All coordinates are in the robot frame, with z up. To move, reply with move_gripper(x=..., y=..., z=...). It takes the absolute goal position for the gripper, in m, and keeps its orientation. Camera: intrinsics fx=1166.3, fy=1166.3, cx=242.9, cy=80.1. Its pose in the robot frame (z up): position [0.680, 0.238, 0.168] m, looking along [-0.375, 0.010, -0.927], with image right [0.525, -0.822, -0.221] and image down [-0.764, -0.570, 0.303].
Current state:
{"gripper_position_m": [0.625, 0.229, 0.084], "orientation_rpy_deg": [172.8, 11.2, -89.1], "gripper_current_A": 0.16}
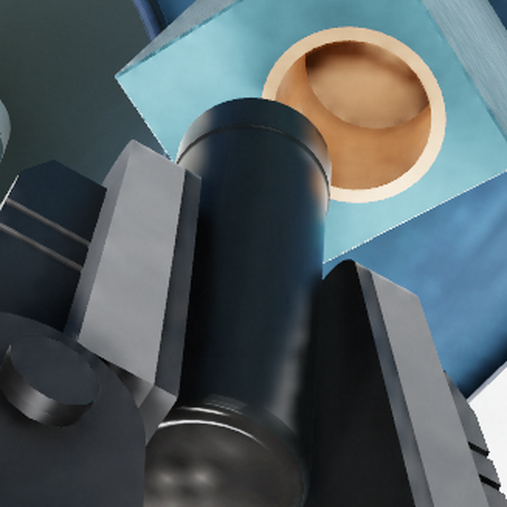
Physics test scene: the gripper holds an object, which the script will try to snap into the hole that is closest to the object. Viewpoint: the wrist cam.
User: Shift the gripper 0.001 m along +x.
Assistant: move_gripper(x=0.626, y=0.229, z=0.084)
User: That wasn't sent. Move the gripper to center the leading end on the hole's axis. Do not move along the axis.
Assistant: move_gripper(x=0.629, y=0.222, z=0.084)
